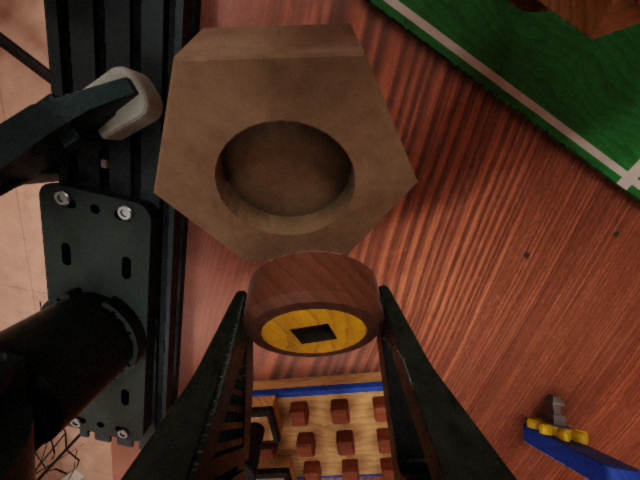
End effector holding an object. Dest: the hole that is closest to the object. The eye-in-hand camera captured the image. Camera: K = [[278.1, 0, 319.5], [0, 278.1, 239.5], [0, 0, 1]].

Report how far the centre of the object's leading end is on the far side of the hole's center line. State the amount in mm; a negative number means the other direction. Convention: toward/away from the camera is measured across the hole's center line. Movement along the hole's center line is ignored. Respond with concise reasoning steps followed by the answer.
Leading end at (313, 286), hole at (286, 188)
Gap along the axis ≈ 24.4 mm
Pushed straight in, it lands at (311, 242)
Its miss has a component of 53.3 px further from the camera
Scale that way ≈ 1.7 px/mm
Offset = 53.3 / 1.7 = 31.4 mm
=> 31.4
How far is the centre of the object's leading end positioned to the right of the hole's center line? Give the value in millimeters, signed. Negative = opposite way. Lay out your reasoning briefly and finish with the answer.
Leading end at (313, 286), hole at (286, 188)
Gap along the axis ≈ 24.4 mm
Pushed straight in, it lands at (311, 242)
Its miss has a component of 24.9 px to the right
Scale that way ≈ 2.35 px/mm
Offset = 24.9 / 2.35 = 10.6 mm
=> 10.6
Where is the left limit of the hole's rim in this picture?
(216, 187)
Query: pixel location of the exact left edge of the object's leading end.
(251, 286)
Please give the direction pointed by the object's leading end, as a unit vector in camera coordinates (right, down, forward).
[-0.03, -0.75, 0.66]
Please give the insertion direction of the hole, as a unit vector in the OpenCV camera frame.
[-0.05, -0.74, 0.67]
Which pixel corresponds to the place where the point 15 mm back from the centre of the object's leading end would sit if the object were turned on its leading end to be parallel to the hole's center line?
(314, 320)
